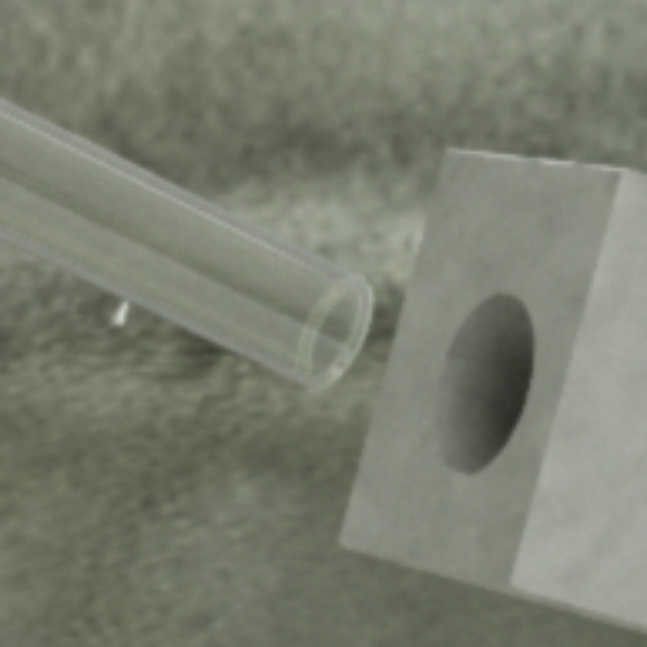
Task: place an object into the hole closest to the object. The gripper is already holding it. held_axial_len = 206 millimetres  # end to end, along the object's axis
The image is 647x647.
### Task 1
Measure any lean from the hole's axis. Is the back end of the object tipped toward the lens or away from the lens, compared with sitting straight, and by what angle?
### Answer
Away from the lens, 3°
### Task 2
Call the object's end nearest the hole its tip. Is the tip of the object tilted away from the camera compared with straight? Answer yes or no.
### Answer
no
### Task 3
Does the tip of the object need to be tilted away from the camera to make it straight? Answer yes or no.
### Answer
yes
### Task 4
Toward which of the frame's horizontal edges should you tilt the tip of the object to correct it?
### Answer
Toward the top edge
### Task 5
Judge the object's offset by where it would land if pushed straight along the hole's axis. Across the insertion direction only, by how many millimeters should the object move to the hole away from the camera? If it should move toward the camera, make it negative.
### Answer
+5 mm
